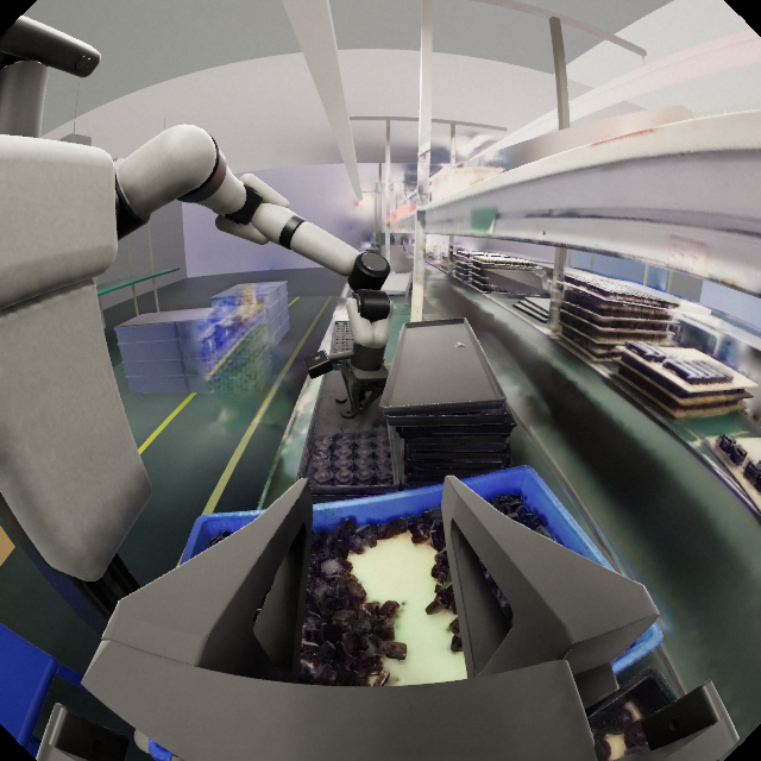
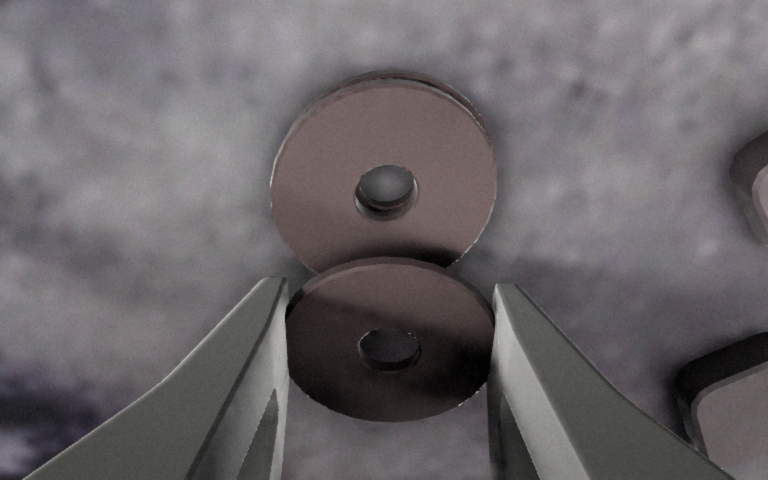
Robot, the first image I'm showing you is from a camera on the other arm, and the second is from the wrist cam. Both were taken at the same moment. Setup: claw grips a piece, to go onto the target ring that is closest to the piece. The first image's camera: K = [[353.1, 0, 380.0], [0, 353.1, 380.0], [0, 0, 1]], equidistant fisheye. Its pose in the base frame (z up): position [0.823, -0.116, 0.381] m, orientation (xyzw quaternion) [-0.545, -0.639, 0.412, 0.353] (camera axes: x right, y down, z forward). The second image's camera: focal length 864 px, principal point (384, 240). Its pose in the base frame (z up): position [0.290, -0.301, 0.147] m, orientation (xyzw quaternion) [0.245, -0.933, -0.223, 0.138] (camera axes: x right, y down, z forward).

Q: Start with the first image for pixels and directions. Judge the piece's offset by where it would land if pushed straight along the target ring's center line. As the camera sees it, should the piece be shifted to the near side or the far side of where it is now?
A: the near side

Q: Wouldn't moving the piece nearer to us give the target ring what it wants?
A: Yes

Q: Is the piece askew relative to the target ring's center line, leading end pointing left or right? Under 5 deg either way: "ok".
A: left

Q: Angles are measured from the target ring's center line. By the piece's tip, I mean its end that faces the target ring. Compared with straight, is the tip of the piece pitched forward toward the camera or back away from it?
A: The tip is pitched back away from the camera.

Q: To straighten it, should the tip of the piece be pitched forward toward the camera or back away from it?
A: The tip should be pitched forward toward the camera.
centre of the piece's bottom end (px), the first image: (358, 408)
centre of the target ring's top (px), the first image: (348, 412)
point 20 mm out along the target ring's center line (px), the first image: (348, 403)
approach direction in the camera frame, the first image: [0.00, 0.91, 0.41]
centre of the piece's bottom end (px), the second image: (389, 339)
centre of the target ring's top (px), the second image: (386, 194)
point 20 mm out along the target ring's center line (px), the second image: (414, 276)
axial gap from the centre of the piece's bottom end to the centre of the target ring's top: 5 mm
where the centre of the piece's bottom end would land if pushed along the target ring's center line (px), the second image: (384, 320)
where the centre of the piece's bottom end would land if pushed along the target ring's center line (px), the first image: (358, 410)
